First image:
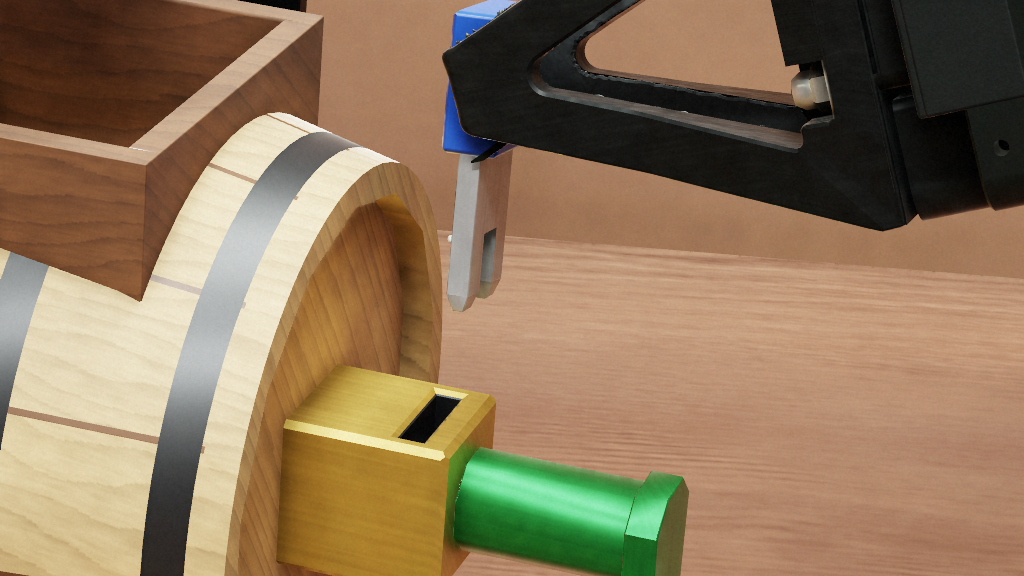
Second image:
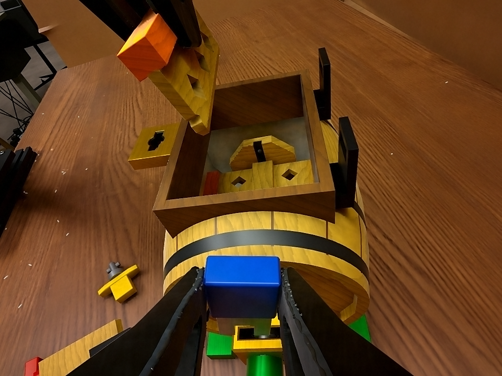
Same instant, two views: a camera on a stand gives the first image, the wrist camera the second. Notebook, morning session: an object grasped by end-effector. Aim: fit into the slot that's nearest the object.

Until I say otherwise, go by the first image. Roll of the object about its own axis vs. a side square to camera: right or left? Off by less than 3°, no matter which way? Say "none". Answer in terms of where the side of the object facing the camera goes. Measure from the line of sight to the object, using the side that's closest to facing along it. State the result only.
Left
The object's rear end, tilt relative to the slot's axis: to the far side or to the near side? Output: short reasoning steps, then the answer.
If it were straight, the object would be seen about 67° from end-on
It's seen about 78° from end-on
Its rear end leans 78 - 67 = 11° to the far side, so its leading end points to the near side
Answer: Far side
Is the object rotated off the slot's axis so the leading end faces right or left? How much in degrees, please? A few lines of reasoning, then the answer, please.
Leading end at (472, 303)
50 mm back along its center line: (498, 12)
If it were straight, that would be at (493, 26)
The difference has a component of 5.0 px right
At about 6.0 px/mm, that's 5.0 / 6.0 = 0.8 mm
Its rear end leans asin(0.8 / 50) = 1° that way, so its leading end points left
Answer: 1° left
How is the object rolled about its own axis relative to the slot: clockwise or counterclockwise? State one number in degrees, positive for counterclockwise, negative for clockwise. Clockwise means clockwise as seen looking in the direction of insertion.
1
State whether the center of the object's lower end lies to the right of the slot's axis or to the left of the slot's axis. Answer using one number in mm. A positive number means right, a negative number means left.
5.9
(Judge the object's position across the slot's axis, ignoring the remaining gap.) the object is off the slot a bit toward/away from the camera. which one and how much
toward, 4.0 mm
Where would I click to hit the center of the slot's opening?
(429, 415)
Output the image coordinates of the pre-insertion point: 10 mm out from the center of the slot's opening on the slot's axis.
(433, 362)
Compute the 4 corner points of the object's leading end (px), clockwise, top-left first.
(447, 311), (479, 292), (496, 295), (465, 313)
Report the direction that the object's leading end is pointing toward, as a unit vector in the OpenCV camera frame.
[-0.09, 0.98, 0.20]
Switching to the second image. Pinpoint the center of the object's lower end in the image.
(244, 332)
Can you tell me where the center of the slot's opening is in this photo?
(260, 332)
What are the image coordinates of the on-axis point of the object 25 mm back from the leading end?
(243, 306)
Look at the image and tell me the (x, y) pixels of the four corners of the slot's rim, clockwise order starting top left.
(238, 327), (282, 325), (282, 338), (238, 339)
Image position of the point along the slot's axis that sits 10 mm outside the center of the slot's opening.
(256, 325)
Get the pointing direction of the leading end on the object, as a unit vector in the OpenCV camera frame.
[0.00, 0.71, 0.71]
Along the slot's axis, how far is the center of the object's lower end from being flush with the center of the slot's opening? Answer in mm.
23.5 mm
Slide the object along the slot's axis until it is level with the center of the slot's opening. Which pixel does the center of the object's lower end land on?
(255, 348)
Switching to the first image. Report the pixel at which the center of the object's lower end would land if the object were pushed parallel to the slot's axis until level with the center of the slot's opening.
(463, 427)
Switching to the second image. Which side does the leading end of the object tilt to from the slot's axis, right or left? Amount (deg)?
12° left
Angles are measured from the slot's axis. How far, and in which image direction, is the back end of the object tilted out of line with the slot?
12° to the right
